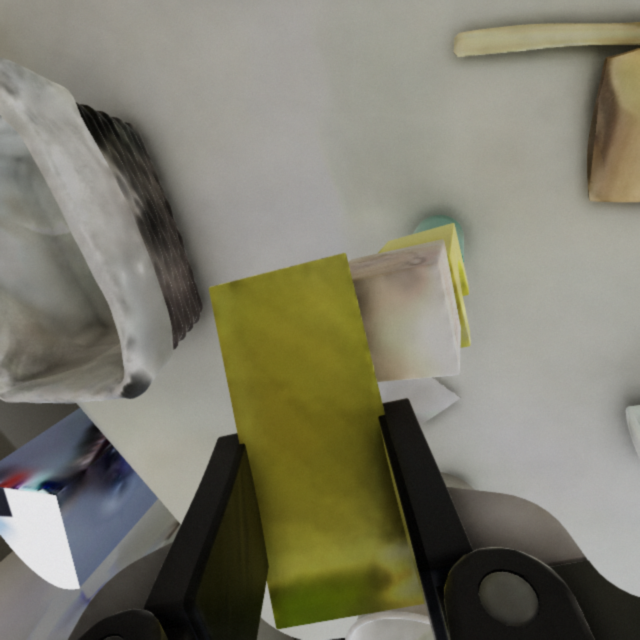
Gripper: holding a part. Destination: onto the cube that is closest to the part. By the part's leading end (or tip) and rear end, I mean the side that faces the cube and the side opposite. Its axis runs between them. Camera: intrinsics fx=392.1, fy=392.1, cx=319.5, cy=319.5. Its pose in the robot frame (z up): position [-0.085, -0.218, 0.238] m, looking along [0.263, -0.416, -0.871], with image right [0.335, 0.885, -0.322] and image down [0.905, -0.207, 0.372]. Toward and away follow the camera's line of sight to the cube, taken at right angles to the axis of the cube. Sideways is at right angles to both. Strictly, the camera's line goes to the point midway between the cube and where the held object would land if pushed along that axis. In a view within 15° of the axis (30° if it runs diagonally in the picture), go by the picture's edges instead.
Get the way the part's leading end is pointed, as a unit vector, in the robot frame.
[-0.05, -0.32, -0.95]

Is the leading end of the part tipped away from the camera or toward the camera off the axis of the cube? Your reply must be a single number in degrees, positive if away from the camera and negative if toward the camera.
11

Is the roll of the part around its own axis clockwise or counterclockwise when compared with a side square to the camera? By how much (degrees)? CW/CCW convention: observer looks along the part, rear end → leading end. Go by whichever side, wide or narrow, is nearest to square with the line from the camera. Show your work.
Across its leading end, its midline runs from x=252, y=408 to x=375, y=381
Square to the camera, that would run from x=249, y=393 to x=377, y=397
So it's rolled about 16° counterclockwise
Answer: counterclockwise, 16 deg

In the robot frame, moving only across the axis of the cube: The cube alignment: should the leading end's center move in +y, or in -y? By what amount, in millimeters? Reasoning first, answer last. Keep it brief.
Move right ≈ 8.5 mm, along [0.69, 0.73, 0.00]
Move away from the camera ≈ -15.8 mm, along [0.73, -0.69, 0.00]
y: 8.5 × 0.73 + -15.8 × -0.69 = 17.1 mm
Answer: +y, 17.1 mm

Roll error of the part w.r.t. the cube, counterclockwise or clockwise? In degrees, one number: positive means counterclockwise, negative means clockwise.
-2

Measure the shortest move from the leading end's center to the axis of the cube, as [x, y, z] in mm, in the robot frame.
[-5.7, 17.0, 0.0]

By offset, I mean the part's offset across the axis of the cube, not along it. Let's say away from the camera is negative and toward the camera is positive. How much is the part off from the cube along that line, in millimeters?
-15.8 mm

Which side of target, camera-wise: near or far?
Far.

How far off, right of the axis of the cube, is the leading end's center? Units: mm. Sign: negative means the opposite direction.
-8.5

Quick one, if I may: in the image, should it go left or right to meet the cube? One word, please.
right
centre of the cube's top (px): x=389, y=330
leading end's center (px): x=313, y=395
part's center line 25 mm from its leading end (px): x=310, y=470
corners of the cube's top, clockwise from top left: x=318, y=286, x=438, y=261, x=462, y=376, x=349, y=386
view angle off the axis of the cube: 25 deg
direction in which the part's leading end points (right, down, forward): [0.00, -0.33, 0.94]
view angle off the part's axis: 30 deg
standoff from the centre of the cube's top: 16.3 mm
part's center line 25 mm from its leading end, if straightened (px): x=265, y=472
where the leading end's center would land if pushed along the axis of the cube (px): x=334, y=362
